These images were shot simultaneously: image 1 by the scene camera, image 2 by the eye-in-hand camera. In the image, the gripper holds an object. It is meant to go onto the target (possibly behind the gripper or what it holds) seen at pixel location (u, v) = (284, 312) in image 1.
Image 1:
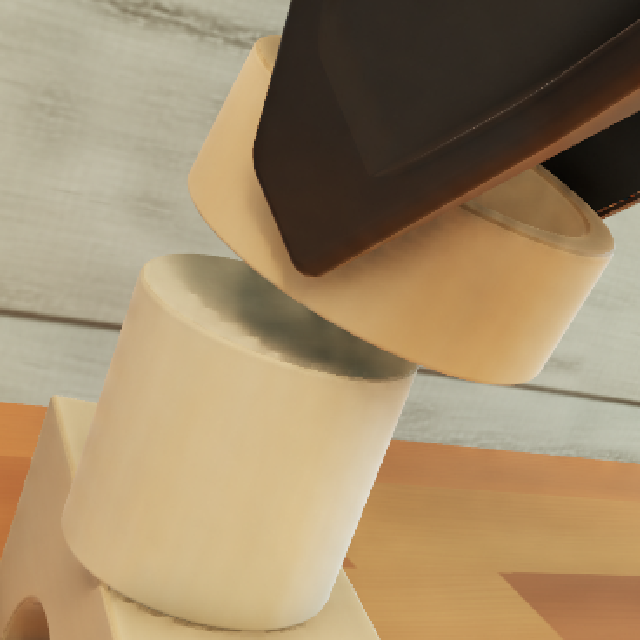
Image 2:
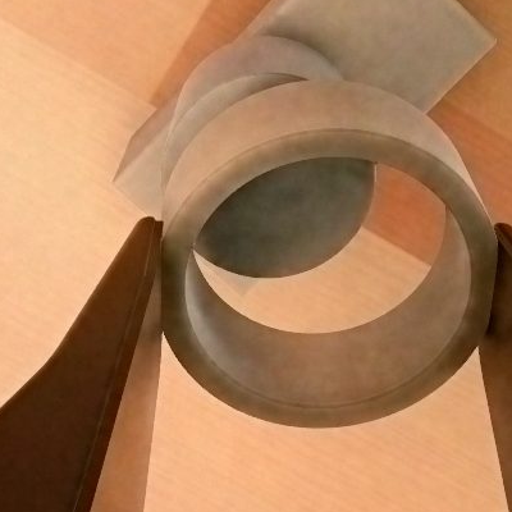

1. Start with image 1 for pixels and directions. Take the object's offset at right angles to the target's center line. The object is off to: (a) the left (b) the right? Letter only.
b
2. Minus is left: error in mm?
7 mm
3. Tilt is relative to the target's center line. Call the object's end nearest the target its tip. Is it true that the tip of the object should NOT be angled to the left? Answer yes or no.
yes
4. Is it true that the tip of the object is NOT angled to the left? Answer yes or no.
no
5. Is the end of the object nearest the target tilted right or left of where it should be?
left
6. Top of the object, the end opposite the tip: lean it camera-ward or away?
Away
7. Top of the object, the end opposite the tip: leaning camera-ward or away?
Camera-ward
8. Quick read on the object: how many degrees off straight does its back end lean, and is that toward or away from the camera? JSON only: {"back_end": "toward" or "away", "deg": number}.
{"back_end": "toward", "deg": 3}
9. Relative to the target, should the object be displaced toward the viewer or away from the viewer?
Toward the viewer
